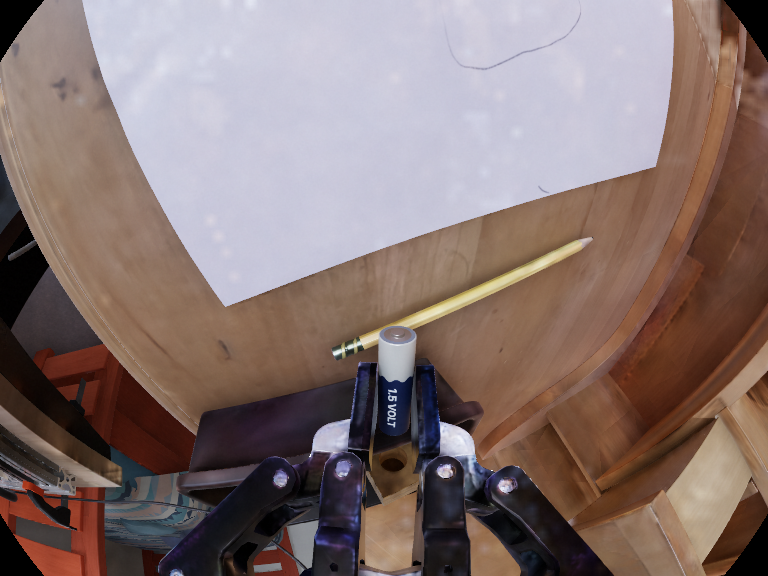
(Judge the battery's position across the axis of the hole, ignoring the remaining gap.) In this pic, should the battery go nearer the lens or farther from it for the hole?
Nearer
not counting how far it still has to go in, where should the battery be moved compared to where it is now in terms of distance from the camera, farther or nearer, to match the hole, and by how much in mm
nearer, 8 mm
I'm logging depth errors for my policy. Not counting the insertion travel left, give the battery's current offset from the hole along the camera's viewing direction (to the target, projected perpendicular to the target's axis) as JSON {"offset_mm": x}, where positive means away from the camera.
{"offset_mm": 8}
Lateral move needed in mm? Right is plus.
1 mm
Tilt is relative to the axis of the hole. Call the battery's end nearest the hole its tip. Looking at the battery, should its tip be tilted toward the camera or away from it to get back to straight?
away
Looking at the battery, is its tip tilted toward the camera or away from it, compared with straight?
toward
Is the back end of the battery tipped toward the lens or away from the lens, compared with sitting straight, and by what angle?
Away from the lens, 18.6°
